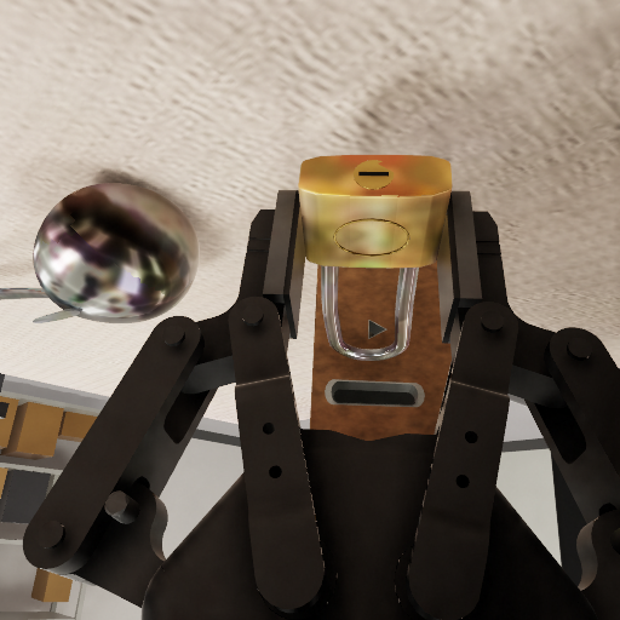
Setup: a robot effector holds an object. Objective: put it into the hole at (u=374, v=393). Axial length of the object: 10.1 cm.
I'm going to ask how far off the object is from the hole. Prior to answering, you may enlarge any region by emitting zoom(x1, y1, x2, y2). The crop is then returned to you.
zoom(210, 150, 490, 430)
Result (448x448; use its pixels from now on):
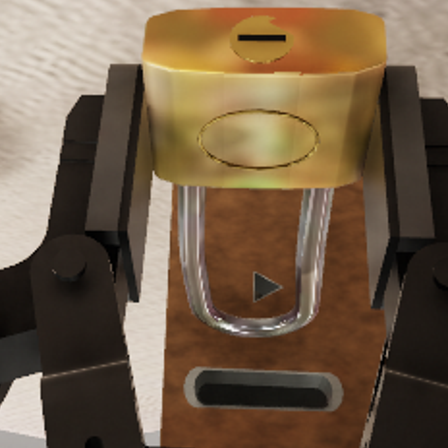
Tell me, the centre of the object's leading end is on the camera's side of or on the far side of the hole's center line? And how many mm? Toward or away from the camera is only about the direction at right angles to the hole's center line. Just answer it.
10.9 mm to the far side
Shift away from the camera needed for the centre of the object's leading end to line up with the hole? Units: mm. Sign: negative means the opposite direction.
-10.9
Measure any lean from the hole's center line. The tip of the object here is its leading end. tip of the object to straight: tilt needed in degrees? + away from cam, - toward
+10°
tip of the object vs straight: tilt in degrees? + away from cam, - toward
-10°
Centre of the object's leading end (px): (253, 333)
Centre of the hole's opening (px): (262, 389)
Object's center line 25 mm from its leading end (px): (255, 282)
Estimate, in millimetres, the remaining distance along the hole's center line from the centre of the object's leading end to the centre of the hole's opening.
Can't tell exactly from nearly end-on: about 0 to 25 mm. A look from the side would settle it.
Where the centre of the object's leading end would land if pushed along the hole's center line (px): (252, 347)
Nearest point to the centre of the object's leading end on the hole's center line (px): (264, 376)
